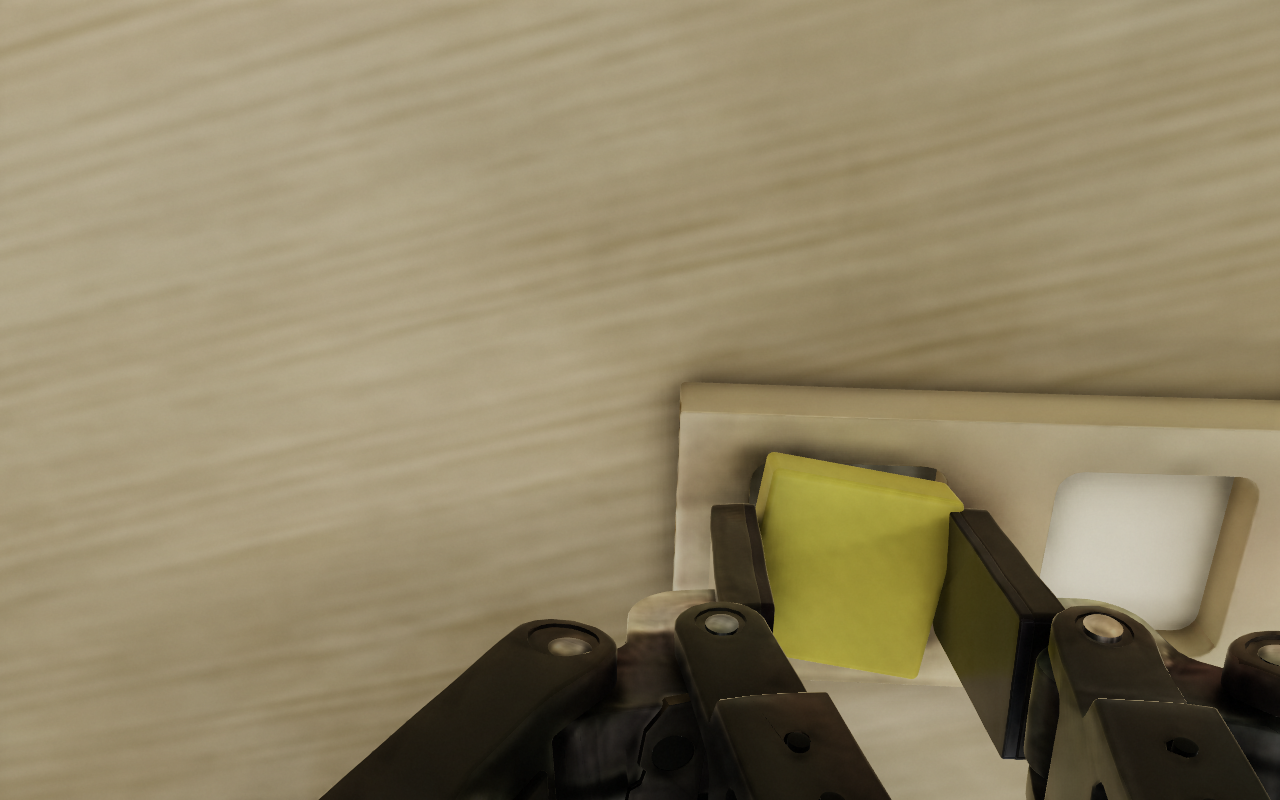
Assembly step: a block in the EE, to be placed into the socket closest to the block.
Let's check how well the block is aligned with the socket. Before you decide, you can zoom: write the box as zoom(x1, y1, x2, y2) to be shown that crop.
zoom(700, 380, 1110, 790)
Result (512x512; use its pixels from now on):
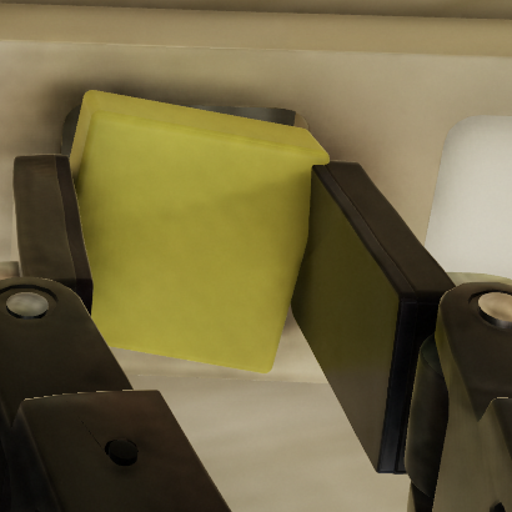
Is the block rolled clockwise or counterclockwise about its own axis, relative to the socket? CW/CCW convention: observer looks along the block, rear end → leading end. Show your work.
Across its leading end, its midline runs from x=59, y=195 to x=281, y=235
Matched to the socket, that would run from x=57, y=212 to x=284, y=219
So it's rolled about 9° clockwise
Final answer: Clockwise
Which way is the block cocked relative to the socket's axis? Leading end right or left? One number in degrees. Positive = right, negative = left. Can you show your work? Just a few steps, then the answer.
Leading end at x=170, y=215
10 mm back along its center line: x=184, y=245
If it were straight, that would be at x=180, y=256
The difference has a component of 6.0 px right
At about 7.96 px/mm, that's 6.0 / 7.96 = 0.8 mm
Its rear end leans asin(0.8 / 10) = 5° that way, so its leading end points left
Final answer: -5
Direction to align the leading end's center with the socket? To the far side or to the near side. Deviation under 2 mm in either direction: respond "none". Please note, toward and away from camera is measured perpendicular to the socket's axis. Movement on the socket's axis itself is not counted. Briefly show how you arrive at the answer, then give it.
Leading end at x=170, y=215, socket at x=176, y=221
Gap along the axis ≈ 6.0 mm
Pushed straight in, it lands at x=165, y=193
Its miss has a component of 30.2 px to the near side
Scale that way ≈ 6.22 px/mm
Offset = 30.2 / 6.22 = 4.9 mm
Final answer: Far side
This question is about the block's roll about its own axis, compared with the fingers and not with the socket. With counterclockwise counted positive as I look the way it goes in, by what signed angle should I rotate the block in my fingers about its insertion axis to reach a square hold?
10°
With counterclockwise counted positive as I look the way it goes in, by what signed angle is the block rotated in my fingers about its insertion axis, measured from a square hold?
-10°
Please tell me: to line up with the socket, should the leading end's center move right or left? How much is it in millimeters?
0.5 mm right
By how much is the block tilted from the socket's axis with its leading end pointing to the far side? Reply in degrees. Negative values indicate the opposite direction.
8
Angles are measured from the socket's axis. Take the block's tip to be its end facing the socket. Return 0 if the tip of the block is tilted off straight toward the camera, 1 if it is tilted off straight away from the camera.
1
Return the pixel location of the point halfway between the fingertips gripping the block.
x=177, y=224
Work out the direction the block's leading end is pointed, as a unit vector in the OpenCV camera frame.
[0.01, -0.24, 0.97]
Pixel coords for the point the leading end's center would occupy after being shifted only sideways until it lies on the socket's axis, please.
x=182, y=244
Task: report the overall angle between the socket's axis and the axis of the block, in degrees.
9
